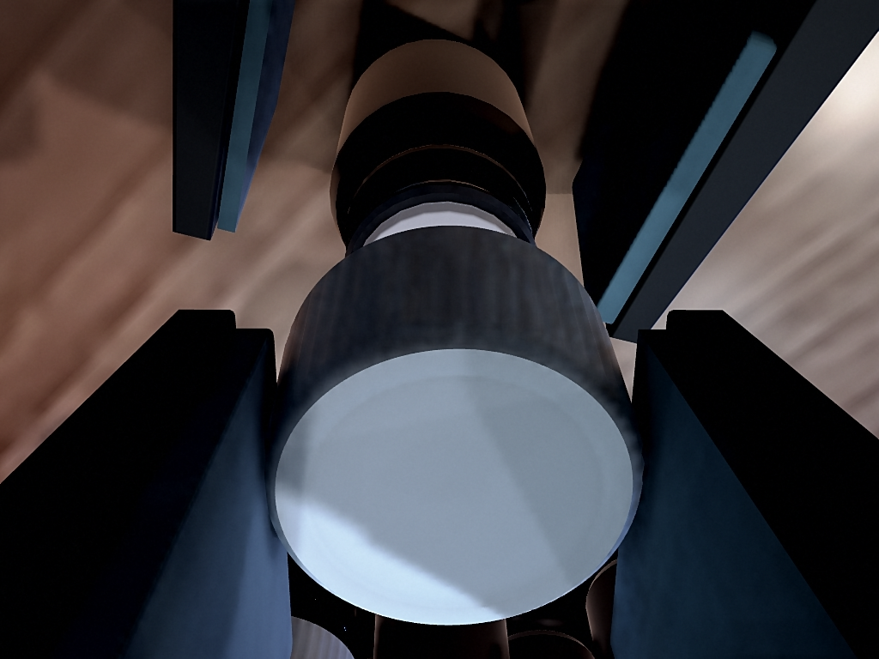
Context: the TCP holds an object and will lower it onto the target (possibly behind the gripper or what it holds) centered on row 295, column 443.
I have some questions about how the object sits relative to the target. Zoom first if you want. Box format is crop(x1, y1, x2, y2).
crop(190, 140, 690, 640)
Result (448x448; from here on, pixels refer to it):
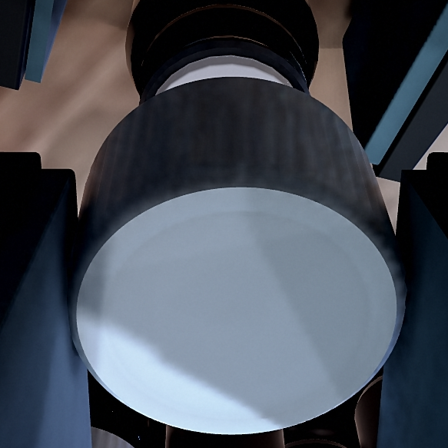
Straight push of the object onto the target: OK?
Yes. It's lined up and straight, so slide it straight on.
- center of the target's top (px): [226, 139]
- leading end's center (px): [230, 209]
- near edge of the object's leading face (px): [223, 75]
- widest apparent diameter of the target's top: 163 px
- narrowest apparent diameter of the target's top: 141 px
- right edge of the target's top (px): [308, 135]
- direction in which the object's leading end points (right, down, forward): [-0.02, -0.50, 0.86]
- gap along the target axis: 10.6 mm
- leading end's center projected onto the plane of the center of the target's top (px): [227, 152]
